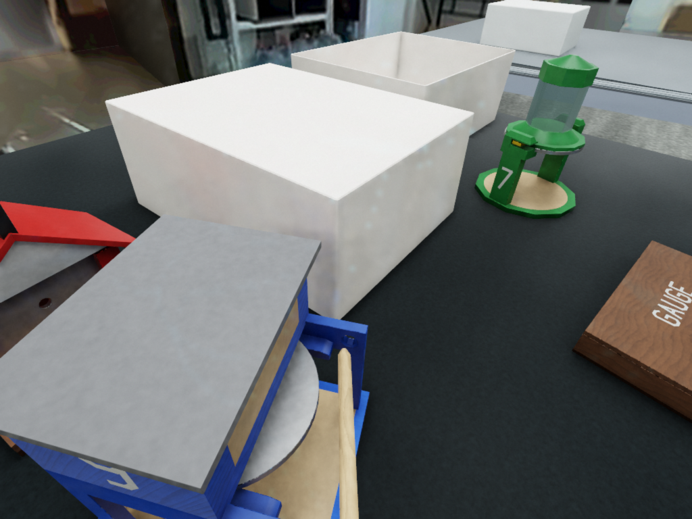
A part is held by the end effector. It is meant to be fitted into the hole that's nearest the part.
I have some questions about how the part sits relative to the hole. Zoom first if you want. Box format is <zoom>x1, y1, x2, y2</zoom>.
<zoom>290, 300, 390, 400</zoom>
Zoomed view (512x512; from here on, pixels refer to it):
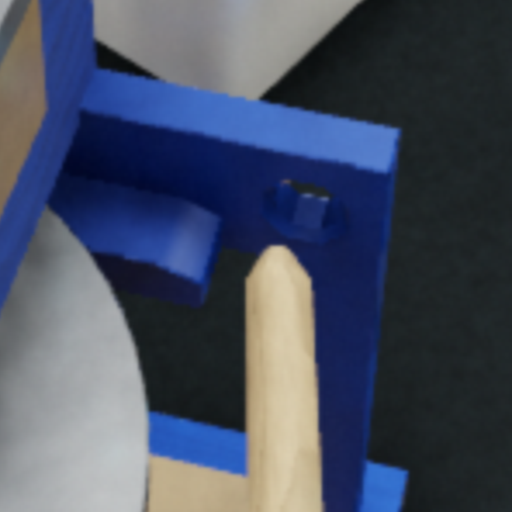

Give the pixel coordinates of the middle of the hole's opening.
[305, 211]

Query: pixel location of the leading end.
[277, 254]

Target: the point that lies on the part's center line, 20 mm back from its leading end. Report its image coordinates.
[280, 381]

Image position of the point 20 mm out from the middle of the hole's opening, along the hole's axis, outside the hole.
[269, 335]

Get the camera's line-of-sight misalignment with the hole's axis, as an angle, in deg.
53

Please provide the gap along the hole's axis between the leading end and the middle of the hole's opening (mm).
14.8

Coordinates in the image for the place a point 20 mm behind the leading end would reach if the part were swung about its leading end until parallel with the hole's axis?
[236, 390]

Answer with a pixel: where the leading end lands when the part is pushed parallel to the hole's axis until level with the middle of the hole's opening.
[303, 163]

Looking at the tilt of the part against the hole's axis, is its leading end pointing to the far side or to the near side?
far side

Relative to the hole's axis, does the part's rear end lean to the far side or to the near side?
near side

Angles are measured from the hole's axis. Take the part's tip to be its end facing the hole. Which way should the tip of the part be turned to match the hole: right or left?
Right

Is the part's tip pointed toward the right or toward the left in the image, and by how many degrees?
Toward the left, 13°

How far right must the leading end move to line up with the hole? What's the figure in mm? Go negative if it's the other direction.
1.9

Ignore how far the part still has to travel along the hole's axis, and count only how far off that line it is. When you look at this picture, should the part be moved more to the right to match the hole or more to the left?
right

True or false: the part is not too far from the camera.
True

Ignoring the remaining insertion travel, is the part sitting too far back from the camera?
No.
